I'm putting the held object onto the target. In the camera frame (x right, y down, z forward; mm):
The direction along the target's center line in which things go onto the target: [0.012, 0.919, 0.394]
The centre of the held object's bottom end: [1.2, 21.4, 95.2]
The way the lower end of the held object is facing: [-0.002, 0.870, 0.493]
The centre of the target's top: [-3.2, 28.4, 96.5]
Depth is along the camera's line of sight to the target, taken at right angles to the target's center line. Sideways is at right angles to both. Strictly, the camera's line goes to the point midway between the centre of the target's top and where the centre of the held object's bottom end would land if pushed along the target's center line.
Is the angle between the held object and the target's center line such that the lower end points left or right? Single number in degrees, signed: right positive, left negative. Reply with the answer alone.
-1
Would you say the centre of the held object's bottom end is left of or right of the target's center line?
right
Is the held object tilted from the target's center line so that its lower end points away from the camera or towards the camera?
away
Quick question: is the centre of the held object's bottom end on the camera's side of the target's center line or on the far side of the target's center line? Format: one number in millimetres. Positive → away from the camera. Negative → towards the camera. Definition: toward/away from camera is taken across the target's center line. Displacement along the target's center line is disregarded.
1.5
